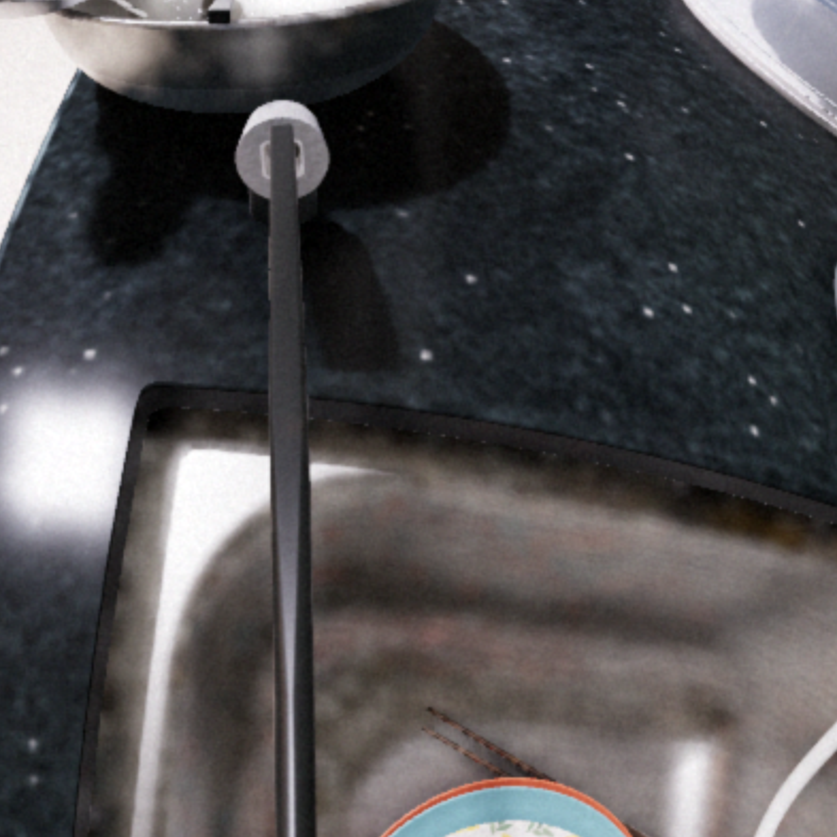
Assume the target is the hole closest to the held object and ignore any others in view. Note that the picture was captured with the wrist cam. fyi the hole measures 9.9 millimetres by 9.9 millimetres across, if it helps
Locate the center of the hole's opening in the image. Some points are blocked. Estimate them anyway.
(282, 159)

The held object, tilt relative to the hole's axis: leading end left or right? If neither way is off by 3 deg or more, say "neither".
neither

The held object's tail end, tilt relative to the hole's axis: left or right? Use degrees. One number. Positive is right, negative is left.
1

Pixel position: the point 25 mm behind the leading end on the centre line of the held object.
(283, 174)

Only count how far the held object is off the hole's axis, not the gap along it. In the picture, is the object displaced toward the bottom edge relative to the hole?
No

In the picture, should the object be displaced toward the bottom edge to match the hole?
Yes

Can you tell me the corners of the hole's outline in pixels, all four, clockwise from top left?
(262, 144), (299, 141), (302, 174), (265, 177)

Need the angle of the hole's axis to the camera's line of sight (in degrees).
10

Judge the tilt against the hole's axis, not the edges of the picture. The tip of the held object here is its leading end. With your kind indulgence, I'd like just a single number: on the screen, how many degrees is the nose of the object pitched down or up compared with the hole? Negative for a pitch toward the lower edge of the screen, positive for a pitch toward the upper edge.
+16°

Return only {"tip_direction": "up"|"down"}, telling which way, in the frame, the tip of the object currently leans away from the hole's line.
{"tip_direction": "up"}

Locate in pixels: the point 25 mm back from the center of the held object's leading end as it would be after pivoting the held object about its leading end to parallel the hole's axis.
(282, 147)

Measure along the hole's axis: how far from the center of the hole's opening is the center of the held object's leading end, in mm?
Can't tell exactly when looking along the axis: about 0 to 20 mm. A look from the side would help.

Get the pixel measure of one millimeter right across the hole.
3.7

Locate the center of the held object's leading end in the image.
(282, 133)

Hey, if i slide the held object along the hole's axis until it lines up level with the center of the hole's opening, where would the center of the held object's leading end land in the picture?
(282, 127)
